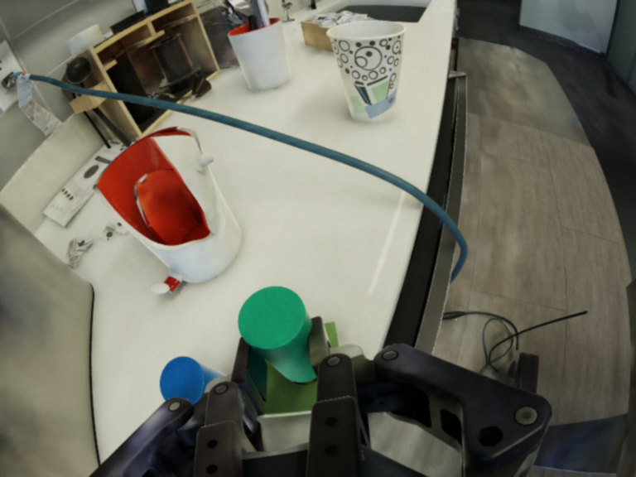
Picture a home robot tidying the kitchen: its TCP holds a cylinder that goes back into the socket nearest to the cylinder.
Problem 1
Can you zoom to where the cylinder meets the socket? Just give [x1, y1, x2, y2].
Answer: [250, 280, 360, 390]
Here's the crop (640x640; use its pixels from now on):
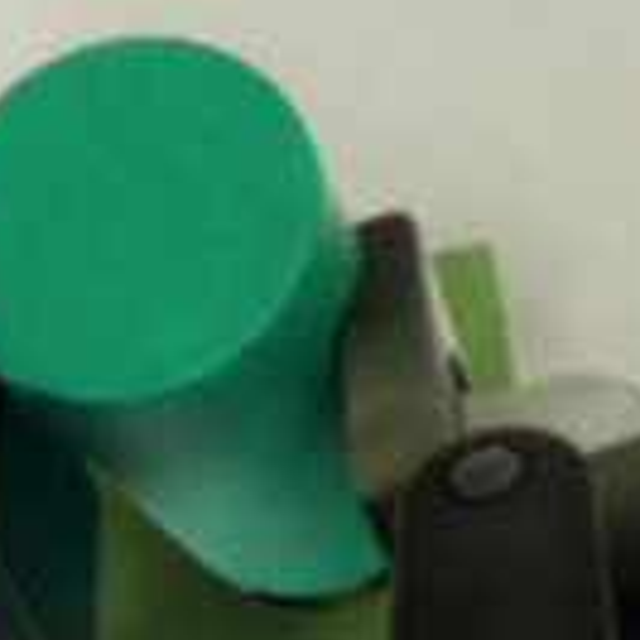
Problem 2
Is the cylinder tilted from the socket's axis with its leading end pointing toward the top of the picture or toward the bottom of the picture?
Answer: down
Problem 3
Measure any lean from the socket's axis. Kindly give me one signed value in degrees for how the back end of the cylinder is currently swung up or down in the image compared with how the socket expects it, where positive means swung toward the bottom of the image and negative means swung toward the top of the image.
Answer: -4°
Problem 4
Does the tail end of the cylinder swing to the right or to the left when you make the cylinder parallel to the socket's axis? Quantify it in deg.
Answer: right, 1 deg
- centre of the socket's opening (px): (316, 468)
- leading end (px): (303, 458)
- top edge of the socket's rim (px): (319, 332)
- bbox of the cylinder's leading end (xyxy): [163, 326, 448, 597]
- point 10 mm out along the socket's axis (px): (295, 447)
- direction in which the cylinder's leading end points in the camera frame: [0.18, 0.64, 0.75]
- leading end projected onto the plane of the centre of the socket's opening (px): (315, 471)
